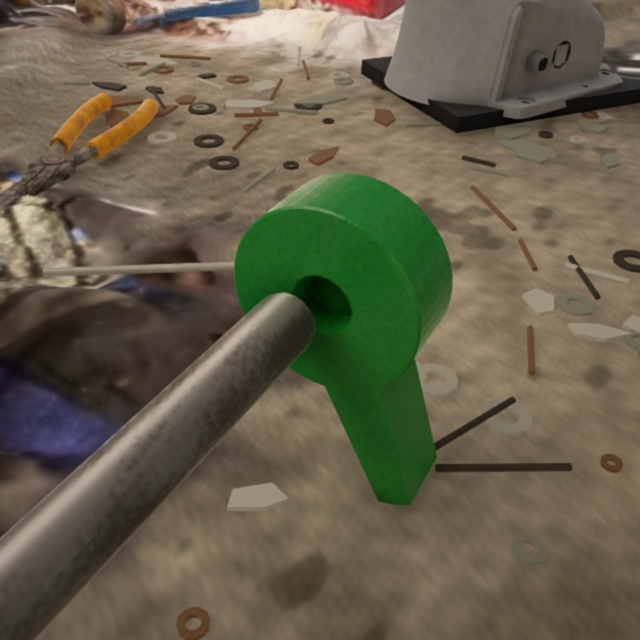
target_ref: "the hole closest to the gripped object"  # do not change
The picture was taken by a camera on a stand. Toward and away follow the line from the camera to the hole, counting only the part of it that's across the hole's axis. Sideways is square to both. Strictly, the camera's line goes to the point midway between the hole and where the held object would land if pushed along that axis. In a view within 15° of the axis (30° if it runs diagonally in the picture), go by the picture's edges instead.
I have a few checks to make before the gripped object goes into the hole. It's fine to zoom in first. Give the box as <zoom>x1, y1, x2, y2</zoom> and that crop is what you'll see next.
<zoom>110, 200, 430, 520</zoom>
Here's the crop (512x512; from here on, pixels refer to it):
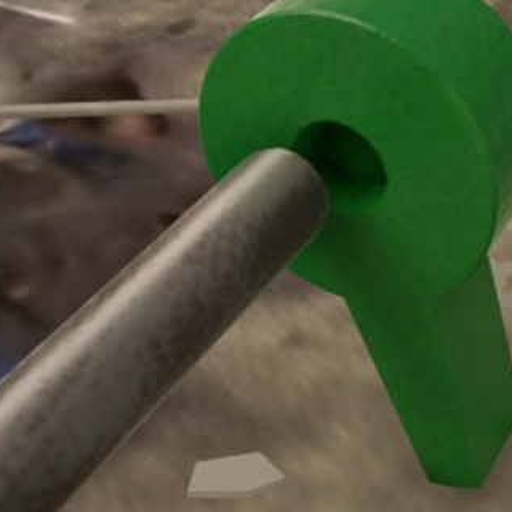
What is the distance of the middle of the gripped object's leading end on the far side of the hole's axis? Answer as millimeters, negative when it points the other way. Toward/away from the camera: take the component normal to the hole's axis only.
9
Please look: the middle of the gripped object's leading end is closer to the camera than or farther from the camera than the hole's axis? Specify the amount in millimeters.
9 mm farther
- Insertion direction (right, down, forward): [0.48, -0.51, 0.72]
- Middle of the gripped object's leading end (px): (288, 188)
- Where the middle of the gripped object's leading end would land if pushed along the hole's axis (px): (302, 175)
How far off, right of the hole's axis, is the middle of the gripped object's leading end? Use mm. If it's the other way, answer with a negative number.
-5
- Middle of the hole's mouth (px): (338, 168)
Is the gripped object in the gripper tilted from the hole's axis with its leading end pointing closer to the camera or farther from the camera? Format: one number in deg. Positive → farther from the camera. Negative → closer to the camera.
-1.2
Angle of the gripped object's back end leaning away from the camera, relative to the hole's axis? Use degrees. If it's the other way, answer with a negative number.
1.2
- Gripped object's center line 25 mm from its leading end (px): (223, 253)
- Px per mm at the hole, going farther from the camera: 3.4
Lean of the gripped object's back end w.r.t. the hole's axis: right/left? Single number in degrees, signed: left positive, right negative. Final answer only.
0.1
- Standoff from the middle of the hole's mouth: 6 mm
